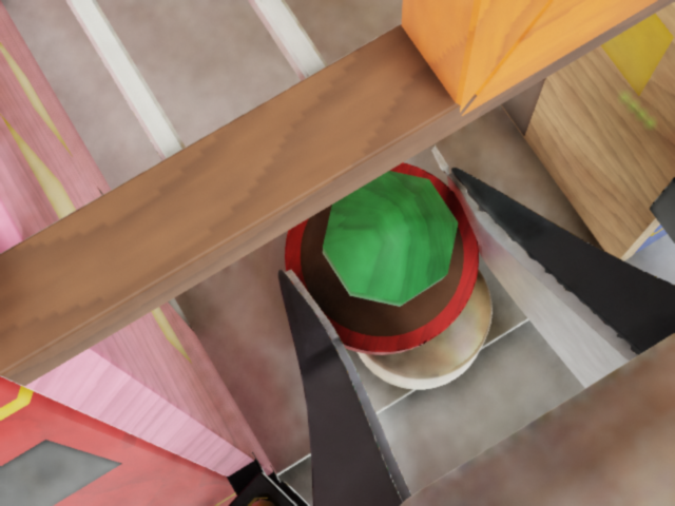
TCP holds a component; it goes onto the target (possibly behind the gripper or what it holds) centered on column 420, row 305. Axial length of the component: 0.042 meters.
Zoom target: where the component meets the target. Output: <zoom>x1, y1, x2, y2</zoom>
<zoom>190, 116, 580, 506</zoom>
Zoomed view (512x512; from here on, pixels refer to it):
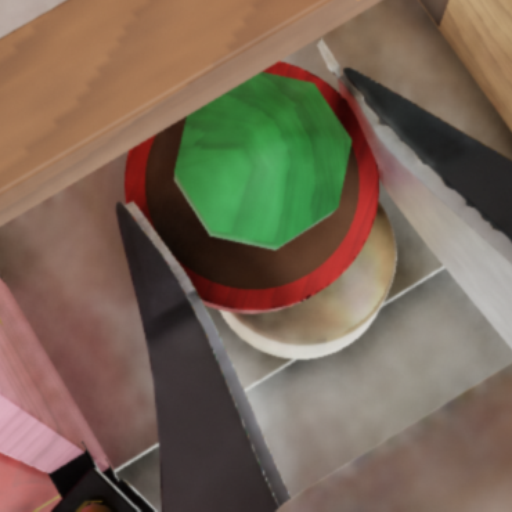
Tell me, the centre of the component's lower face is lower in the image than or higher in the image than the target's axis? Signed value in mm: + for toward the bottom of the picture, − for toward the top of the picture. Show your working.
Bottom at (248, 191), target at (302, 249)
Gap along the axis ≈ 4.9 mm
Pushed straight on, it lands at (248, 199)
Its miss has a component of 50.4 px toward the top of the picture
Scale that way ≈ 6.14 px/mm
Offset = 50.4 / 6.14 = 8.2 mm
Final answer: -8.2
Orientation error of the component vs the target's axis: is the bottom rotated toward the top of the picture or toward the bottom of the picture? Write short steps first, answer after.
Bottom at (248, 191)
30 mm back along its center line: (261, 160)
If it were straight, that would be at (249, 134)
The difference has a component of 25.5 px toward the bottom of the picture
At about 7.11 px/mm, that's 25.5 / 7.11 = 3.6 mm
Its top leans asin(3.6 / 30) = 7° that way, so its bottom points toward the top of the picture
Final answer: up
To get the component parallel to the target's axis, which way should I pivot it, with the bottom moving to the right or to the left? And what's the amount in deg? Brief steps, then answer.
Bottom at (248, 191)
30 mm back along its center line: (261, 160)
If it were straight, that would be at (249, 134)
The difference has a component of 12.1 px to the right
At about 7.43 px/mm, that's 12.1 / 7.43 = 1.6 mm
Its top leans asin(1.6 / 30) = 3° that way, so its bottom points to the left
Final answer: 3° right
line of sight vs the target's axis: 13°
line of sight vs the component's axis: 9°
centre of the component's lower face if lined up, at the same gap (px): (303, 242)
